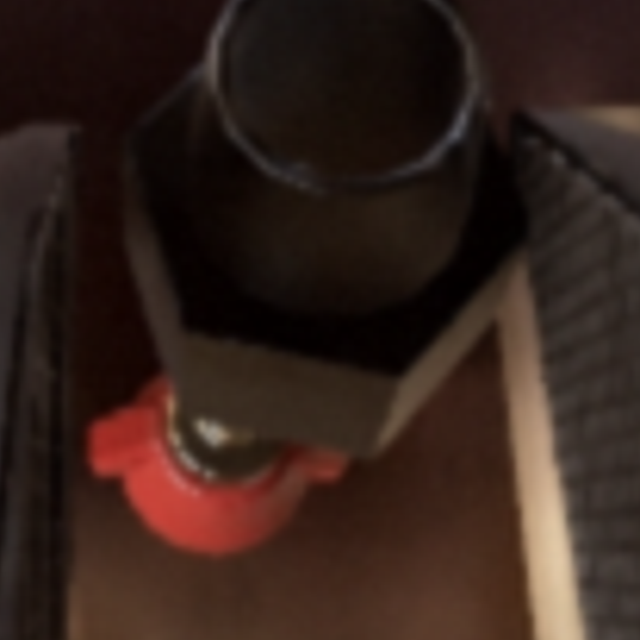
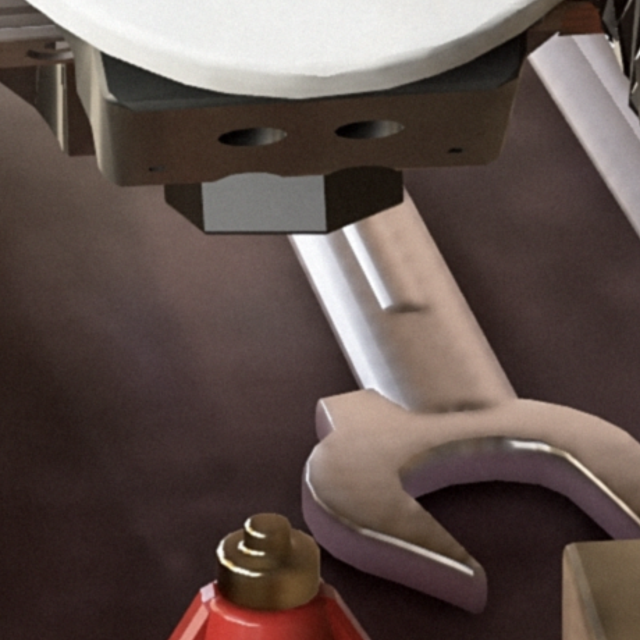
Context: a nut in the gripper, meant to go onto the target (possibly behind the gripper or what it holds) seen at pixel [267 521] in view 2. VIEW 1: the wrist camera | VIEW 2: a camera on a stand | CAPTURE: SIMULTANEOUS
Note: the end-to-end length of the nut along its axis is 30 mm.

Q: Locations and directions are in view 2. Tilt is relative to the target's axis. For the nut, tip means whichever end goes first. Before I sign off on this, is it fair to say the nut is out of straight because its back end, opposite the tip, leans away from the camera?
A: Yes
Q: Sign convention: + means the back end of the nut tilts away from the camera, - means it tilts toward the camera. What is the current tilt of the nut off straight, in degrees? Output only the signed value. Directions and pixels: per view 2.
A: +7
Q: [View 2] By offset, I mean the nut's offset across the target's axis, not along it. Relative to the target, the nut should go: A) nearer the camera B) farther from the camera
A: A
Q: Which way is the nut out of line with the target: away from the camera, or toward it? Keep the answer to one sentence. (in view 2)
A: It is out of line away from the camera.
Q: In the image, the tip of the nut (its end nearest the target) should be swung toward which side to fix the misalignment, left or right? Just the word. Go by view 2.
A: left
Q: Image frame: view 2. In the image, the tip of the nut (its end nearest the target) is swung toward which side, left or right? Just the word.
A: right
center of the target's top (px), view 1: [232, 409]
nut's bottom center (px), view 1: [306, 284]
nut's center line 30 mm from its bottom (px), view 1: [349, 65]
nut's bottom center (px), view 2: [284, 204]
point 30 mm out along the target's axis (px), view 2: [263, 262]
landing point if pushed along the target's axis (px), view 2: [288, 515]
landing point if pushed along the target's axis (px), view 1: [258, 393]
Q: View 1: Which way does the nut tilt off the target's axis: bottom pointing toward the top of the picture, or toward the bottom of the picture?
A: down
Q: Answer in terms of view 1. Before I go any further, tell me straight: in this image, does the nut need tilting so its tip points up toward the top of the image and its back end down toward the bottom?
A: Yes
